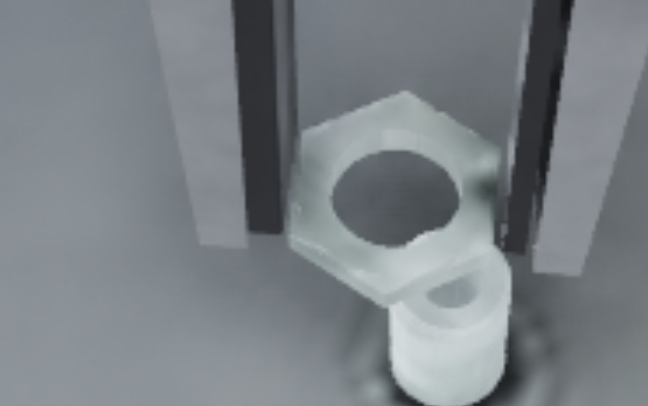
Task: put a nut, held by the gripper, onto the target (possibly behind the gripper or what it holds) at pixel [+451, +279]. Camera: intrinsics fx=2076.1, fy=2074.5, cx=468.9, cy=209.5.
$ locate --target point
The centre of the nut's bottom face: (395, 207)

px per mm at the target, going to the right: 11.1

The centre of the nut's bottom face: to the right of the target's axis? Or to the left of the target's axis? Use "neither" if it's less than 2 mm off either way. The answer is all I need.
left

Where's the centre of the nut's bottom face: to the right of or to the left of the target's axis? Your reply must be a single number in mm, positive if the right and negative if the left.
-5
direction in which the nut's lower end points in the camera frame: [-0.03, 0.46, 0.89]
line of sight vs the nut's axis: 27°
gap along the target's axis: 9 mm

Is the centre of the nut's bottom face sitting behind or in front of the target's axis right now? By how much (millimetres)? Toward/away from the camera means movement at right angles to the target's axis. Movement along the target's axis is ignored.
behind, 2 mm
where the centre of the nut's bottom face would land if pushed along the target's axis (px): (396, 255)

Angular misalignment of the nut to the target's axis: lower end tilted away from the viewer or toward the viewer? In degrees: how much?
0°
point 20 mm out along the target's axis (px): (455, 173)
